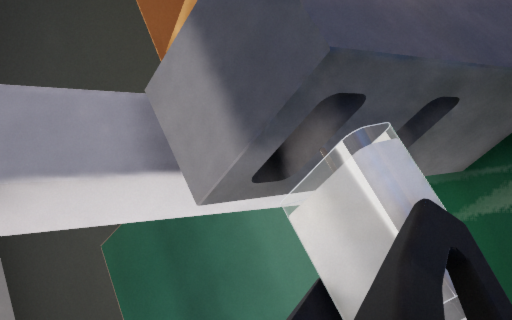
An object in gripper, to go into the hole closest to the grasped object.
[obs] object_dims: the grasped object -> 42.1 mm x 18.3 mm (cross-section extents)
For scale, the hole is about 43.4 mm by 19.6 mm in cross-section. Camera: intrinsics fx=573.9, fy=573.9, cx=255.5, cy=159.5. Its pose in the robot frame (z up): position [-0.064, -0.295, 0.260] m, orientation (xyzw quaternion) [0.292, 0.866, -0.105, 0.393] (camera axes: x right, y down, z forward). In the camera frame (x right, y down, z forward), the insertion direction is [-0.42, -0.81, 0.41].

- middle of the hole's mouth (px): (306, 141)
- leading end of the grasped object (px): (321, 148)
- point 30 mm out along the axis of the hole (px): (356, 227)
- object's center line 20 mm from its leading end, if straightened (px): (355, 206)
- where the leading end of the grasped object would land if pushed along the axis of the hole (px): (313, 135)
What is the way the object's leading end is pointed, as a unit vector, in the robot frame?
[-0.04, -1.00, 0.06]
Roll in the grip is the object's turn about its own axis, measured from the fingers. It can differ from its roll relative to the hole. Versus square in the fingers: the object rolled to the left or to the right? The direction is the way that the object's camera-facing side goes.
left
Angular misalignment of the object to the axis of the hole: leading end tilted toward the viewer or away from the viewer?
toward
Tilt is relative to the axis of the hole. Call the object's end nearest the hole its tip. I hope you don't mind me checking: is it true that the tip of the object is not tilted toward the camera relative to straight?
No
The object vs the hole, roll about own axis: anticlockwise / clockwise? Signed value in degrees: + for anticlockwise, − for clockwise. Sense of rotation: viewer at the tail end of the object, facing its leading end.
7
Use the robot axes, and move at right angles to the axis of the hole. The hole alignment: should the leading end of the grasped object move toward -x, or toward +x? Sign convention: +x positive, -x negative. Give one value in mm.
2.9
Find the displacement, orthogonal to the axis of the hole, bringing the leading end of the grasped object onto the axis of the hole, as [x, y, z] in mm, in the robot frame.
[2.9, 0.0, 0.6]
